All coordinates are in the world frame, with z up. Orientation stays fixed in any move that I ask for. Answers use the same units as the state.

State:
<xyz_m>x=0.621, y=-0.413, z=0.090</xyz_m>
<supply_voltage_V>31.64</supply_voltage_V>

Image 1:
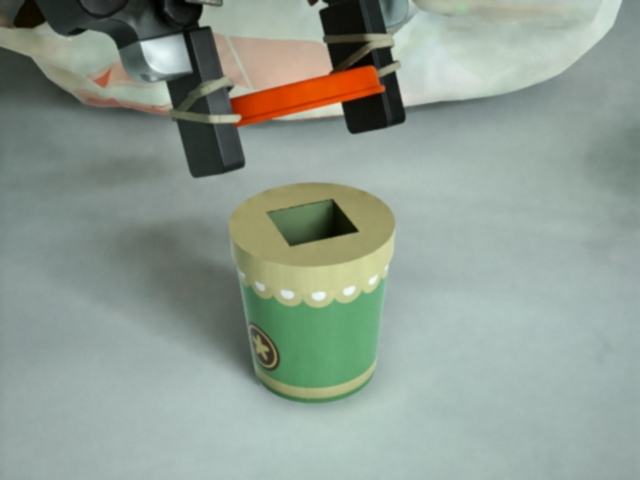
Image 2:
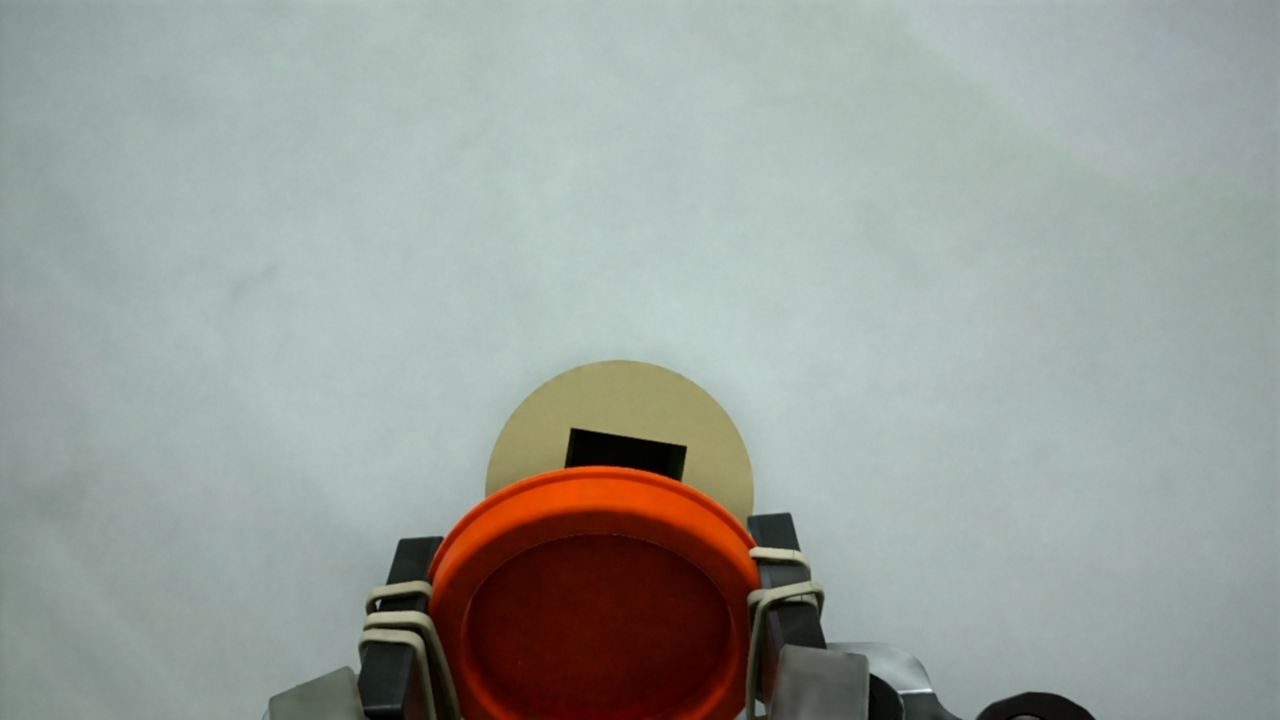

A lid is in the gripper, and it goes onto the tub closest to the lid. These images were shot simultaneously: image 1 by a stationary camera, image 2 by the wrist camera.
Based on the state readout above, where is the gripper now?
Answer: x=0.621, y=-0.413, z=0.090
